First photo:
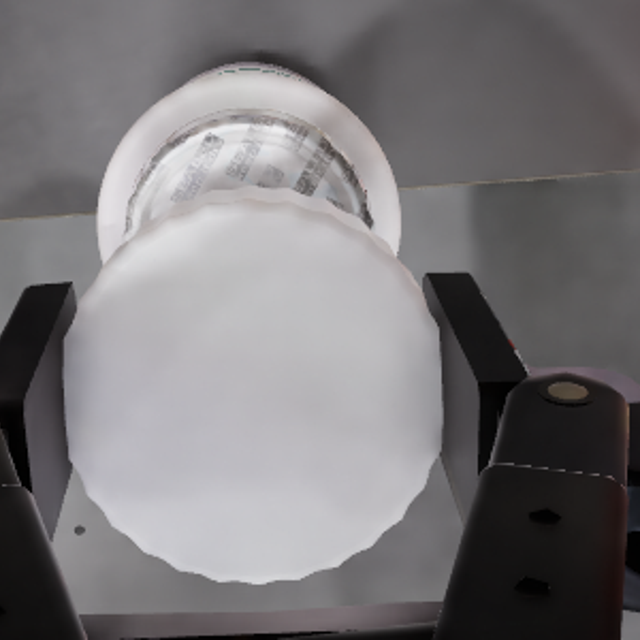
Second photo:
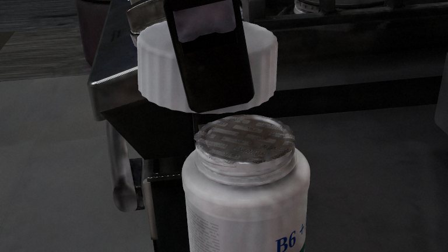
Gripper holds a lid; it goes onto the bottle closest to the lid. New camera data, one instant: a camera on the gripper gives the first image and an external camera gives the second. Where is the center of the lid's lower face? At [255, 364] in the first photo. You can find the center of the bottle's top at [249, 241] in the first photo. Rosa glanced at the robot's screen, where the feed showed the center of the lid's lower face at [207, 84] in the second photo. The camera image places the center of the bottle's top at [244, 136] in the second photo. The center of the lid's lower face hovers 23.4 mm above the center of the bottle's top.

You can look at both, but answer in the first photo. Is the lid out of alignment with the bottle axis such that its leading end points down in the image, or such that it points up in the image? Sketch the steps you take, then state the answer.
Leading end at [255, 364]
10 mm back along its center line: [254, 380]
If it were straight, that would be at [255, 384]
The difference has a component of 4.2 px up in the image
At about 7.19 px/mm, that's 4.2 / 7.19 = 0.6 mm
Its back end leans asin(0.6 / 10) = 3° that way, so its leading end points down in the image
Answer: down
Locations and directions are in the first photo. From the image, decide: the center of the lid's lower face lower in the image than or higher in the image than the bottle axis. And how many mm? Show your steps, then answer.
Leading end at [255, 364], bottle at [249, 241]
Gap along the axis ≈ 23.4 mm
Pushed straight on, it lands at [254, 325]
Its miss has a component of 84.0 px down in the image
Scale that way ≈ 6.05 px/mm
Offset = 84.0 / 6.05 = 13.9 mm
Answer: 13.9 mm lower
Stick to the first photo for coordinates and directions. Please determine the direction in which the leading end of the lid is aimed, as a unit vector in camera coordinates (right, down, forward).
[0.00, -0.10, 1.00]
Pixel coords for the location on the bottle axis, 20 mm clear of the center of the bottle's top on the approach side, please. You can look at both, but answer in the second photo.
[243, 90]
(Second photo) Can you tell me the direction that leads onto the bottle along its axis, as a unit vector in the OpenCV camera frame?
[0.03, 0.88, 0.47]
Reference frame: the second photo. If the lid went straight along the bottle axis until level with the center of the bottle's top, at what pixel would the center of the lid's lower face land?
[209, 139]
